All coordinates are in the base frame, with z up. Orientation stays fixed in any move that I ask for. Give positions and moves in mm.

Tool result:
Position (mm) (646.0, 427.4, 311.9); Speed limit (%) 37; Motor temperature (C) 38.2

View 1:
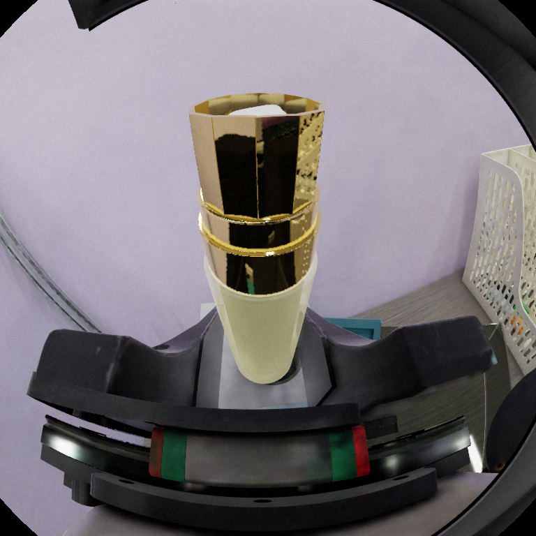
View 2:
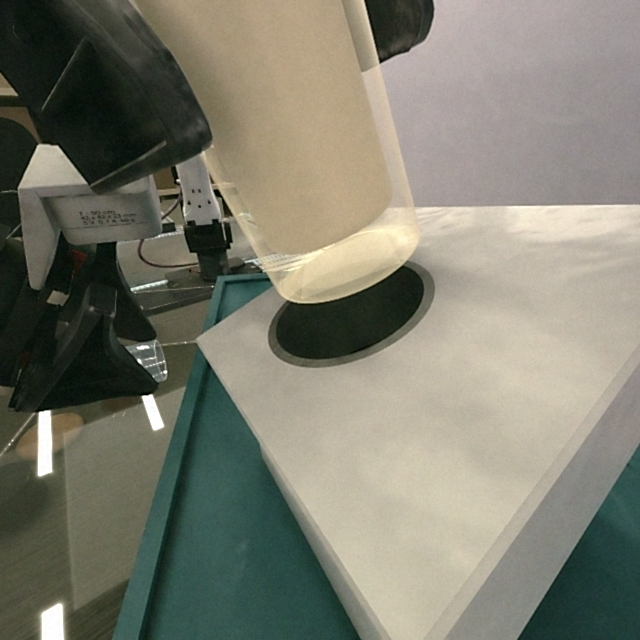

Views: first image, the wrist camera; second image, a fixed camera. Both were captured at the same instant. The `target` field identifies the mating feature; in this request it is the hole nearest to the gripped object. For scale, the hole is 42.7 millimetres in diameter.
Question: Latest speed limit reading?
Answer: 37%
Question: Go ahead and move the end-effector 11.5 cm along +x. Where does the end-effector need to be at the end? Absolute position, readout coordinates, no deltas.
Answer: (761.0, 427.4, 311.9)
